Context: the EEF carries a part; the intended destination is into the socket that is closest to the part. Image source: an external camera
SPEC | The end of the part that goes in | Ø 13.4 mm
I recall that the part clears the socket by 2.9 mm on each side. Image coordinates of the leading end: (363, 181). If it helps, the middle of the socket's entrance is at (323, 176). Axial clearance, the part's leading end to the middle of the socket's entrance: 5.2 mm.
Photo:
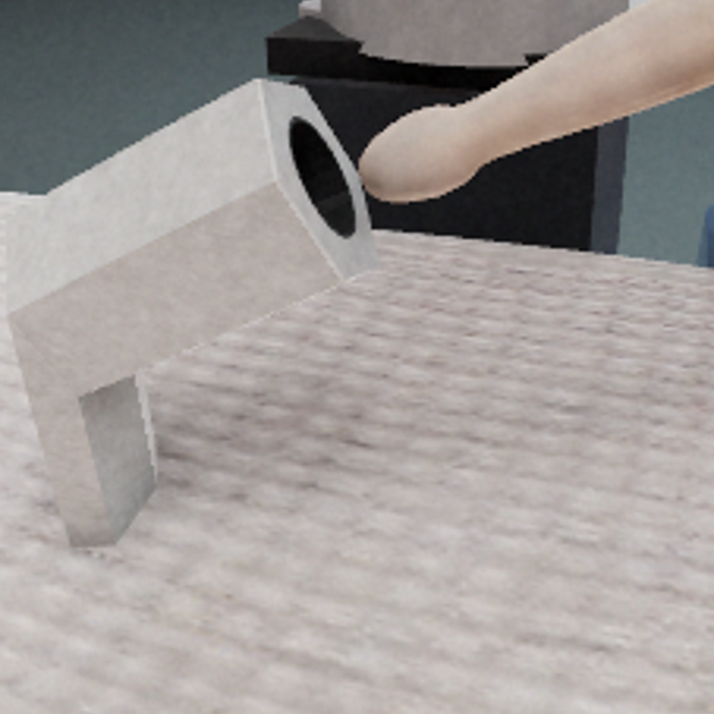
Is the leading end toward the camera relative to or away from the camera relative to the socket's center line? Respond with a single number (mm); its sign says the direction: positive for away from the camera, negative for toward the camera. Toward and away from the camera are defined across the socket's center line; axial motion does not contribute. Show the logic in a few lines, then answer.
Leading end at (363, 181), socket at (323, 176)
Gap along the axis ≈ 5.2 mm
Pushed straight in, it lands at (333, 195)
Its miss has a component of 1.5 px away from the camera
Scale that way ≈ 2.02 px/mm
Offset = 1.5 / 2.02 = 0.7 mm
Final answer: +0.7

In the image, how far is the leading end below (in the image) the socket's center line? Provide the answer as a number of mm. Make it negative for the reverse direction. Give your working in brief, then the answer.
Leading end at (363, 181), socket at (323, 176)
Gap along the axis ≈ 5.2 mm
Pushed straight in, it lands at (333, 195)
Its miss has a component of 20.9 px down in the image
Scale that way ≈ 6.55 px/mm
Offset = 20.9 / 6.55 = 3.2 mm
Final answer: +3.2
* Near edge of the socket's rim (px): (304, 185)
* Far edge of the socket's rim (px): (340, 169)
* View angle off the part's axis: 75°
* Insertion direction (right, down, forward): [-0.87, 0.38, 0.31]
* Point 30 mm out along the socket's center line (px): (502, 93)
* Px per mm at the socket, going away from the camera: 2.0
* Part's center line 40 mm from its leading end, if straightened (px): (607, 70)
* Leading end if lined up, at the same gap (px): (353, 162)
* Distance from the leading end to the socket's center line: 3.3 mm
